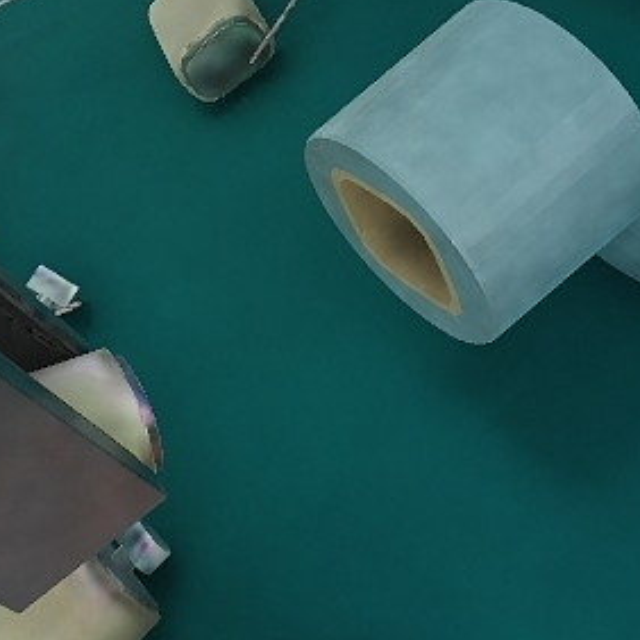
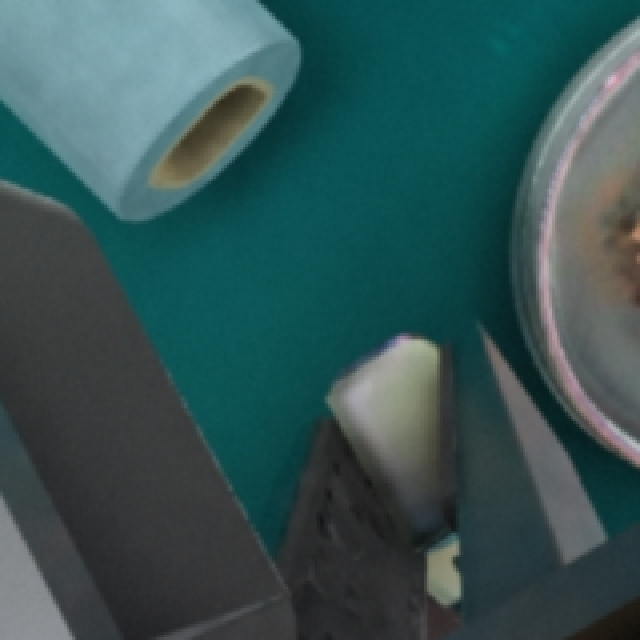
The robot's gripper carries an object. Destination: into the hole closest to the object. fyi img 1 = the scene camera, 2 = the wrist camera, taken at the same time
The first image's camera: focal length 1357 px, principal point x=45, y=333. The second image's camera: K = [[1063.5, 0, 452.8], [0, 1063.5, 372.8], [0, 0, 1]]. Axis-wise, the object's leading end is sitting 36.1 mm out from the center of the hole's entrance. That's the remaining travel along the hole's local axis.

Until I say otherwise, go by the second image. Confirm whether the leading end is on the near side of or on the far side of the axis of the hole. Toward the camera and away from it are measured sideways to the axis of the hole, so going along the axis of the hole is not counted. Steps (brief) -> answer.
The second image: leading end at x=377, y=360, hole at x=213, y=134
The first image: leading end at x=143, y=411, hole at x=395, y=242
Let g be the gap along the axis, d the offset away from the second image's camera, and s the offset to the right in the second image
s ≈ -5.8 mm
In the second image it looks 35.2 mm out along the axis: 0.96 g + 0.28 d + 0.01 s = 35.2
In the first image it looks -4.1 mm across the axis (down is positive): 0.52 d + 0.86 s = -4.1
Solving: g = 36.2 mm, d = 1.7 mm
Answer: far side

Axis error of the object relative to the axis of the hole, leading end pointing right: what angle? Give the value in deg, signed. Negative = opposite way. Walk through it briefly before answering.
Leading end at x=377, y=360
10 mm back along its center line: x=413, y=424
If it were straight, that would be at x=430, y=413
The difference has a component of 18.6 px left
At about 7.53 px/mm, that's 18.6 / 7.53 = 2.5 mm
Its tail end leans asin(2.5 / 10) = 14° that way, so its leading end points right
Answer: 14

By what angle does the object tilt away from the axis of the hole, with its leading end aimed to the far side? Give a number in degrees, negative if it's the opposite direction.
14
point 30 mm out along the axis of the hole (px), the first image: x=206, y=401
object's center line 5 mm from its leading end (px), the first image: x=105, y=425
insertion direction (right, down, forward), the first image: [0.77, -0.64, 0.06]
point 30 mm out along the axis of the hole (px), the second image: x=375, y=296
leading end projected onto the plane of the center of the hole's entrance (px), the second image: x=184, y=168
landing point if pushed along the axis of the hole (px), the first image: x=365, y=224

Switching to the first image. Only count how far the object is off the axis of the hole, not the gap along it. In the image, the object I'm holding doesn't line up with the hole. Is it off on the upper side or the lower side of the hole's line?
upper

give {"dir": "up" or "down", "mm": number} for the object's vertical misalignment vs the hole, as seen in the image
{"dir": "up", "mm": 4.0}
